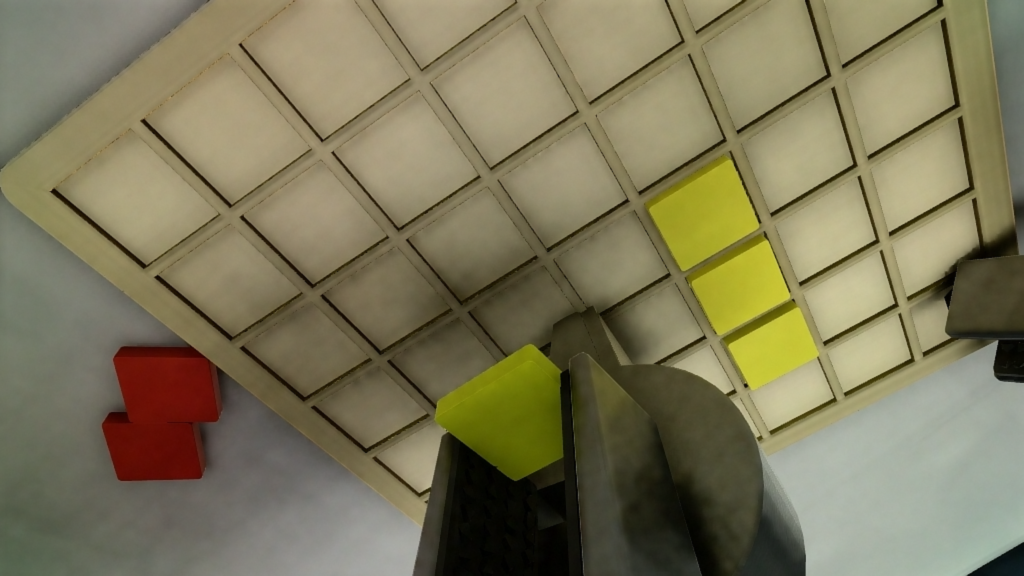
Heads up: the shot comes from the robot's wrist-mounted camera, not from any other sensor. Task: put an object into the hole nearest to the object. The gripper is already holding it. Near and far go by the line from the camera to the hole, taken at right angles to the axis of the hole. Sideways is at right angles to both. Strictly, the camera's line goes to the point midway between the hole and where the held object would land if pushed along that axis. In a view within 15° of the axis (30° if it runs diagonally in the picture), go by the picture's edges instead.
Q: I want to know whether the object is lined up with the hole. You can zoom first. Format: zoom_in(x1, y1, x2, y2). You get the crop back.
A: zoom_in(400, 296, 680, 576)
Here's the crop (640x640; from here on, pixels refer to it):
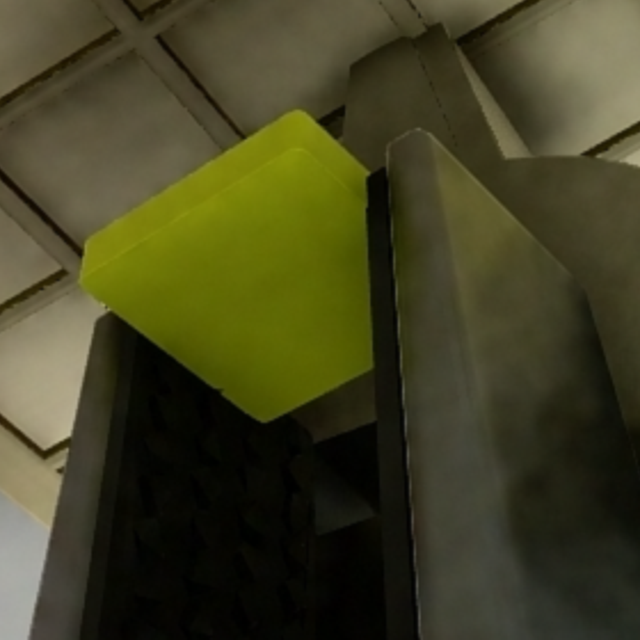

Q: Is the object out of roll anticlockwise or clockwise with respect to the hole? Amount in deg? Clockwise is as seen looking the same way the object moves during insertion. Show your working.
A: Across its leading end, its midline runs from (262, 405) to (479, 291)
Matched to the hole, that would run from (262, 406) to (479, 290)
So it's rolled about 1° clockwise
Answer: 1° clockwise

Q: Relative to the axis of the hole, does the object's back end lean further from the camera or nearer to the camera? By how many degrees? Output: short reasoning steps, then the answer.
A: If it were straight, the object would be seen about 45° from end-on
It's seen about 51° from end-on
Its back end leans 51 - 45 = 6° further from the camera, so its leading end points nearer to the camera
Answer: 6° further

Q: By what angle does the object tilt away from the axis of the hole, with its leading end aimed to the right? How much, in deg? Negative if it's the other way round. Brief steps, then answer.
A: Leading end at (366, 350)
20 mm back along its center line: (223, 229)
If it were straight, that would be at (252, 220)
The difference has a component of 28.5 px to the left
At about 11.9 px/mm, that's 28.5 / 11.9 = 2.4 mm
Its back end leans asin(2.4 / 20) = 7° that way, so its leading end points to the right
Answer: 7

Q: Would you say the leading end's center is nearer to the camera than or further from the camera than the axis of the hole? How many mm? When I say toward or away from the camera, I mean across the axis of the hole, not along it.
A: 0.5 mm further

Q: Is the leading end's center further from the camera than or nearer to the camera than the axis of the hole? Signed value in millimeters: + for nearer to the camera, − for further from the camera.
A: -0.5

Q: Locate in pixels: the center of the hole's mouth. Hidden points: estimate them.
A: (449, 440)

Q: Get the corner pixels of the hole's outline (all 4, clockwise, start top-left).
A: (311, 444), (583, 343), (606, 435), (315, 536)

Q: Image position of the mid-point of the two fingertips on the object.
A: (337, 311)

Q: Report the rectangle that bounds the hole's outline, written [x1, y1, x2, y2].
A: [311, 343, 606, 536]

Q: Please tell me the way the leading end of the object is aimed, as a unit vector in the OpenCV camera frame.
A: [0.65, 0.63, 0.43]

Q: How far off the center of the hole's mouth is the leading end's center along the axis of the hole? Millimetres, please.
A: 15.8 mm

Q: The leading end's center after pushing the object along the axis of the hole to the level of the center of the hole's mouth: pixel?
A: (444, 439)
